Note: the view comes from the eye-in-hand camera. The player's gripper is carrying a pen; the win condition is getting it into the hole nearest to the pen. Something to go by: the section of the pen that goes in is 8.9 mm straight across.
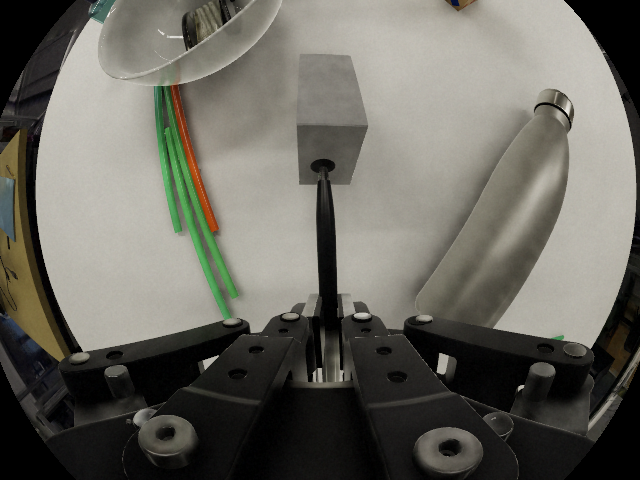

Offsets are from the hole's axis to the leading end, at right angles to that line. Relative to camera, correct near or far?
Far
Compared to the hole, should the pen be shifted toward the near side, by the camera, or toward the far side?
Toward the far side, 4 mm.
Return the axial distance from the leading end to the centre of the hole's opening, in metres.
0.003
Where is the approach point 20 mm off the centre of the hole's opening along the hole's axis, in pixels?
[324, 202]
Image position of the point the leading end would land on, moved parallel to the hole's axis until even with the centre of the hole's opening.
[323, 161]
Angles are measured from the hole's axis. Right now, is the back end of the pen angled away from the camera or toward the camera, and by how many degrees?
Away from the camera, 21 degrees
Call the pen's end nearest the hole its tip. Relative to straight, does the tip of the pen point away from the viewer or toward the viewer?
toward
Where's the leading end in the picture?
[323, 166]
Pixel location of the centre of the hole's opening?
[322, 166]
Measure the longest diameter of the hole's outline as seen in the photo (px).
25
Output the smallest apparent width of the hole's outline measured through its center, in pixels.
14
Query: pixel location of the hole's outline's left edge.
[310, 167]
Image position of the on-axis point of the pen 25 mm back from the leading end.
[325, 220]
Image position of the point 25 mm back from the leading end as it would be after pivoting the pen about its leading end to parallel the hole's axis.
[325, 215]
